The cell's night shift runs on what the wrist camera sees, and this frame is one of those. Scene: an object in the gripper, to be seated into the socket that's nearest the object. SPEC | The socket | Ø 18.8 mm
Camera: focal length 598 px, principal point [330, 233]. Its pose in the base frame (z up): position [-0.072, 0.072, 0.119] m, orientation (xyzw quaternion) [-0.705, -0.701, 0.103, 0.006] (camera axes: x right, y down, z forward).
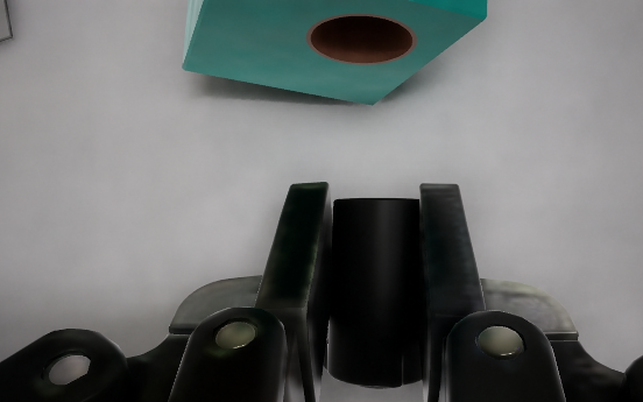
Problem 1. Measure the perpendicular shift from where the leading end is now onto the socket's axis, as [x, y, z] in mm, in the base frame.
[-0.2, -4.0, 4.0]
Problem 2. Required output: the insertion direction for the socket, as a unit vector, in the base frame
[-1.00, 0.05, 0.00]
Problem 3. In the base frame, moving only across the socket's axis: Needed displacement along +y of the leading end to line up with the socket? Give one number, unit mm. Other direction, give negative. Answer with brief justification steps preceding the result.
Move right ≈ -4.4 mm, along [0.05, 1.00, -0.09]
Move to the far side ≈ -3.6 mm, along [0.00, -0.09, -1.00]
y: -4.4 × 1.0 + -3.6 × -0.09 = -4.1 mm
=> -4.1
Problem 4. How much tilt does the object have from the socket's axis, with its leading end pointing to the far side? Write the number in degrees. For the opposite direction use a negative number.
-10
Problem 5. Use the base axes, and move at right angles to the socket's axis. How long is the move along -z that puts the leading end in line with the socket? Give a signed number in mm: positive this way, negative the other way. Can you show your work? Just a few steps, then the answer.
Move right ≈ -4.4 mm, along [0.05, 1.00, -0.09]
Move to the far side ≈ -3.6 mm, along [0.00, -0.09, -1.00]
z: -4.4 × -0.09 + -3.6 × -1.0 = 4.0 mm
=> -4.0
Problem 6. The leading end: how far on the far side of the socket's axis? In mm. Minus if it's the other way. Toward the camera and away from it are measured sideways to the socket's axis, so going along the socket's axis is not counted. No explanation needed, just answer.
3.6
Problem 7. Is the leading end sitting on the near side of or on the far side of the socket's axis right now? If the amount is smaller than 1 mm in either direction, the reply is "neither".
far side
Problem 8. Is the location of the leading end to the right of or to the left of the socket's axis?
right
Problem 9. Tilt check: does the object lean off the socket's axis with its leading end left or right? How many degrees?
left, 3°
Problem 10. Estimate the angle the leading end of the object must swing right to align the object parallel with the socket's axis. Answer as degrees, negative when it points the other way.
3
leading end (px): [378, 198]
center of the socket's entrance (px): [361, 41]
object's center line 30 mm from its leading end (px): [379, 361]
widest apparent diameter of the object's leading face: 91 px
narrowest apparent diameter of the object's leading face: 3 px
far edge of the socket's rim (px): [361, 63]
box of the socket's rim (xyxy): [310, 16, 412, 63]
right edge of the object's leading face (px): [424, 198]
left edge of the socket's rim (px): [310, 40]
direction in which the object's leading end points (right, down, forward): [0.00, -1.00, -0.03]
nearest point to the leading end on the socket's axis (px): [354, 193]
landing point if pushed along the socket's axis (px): [384, 50]
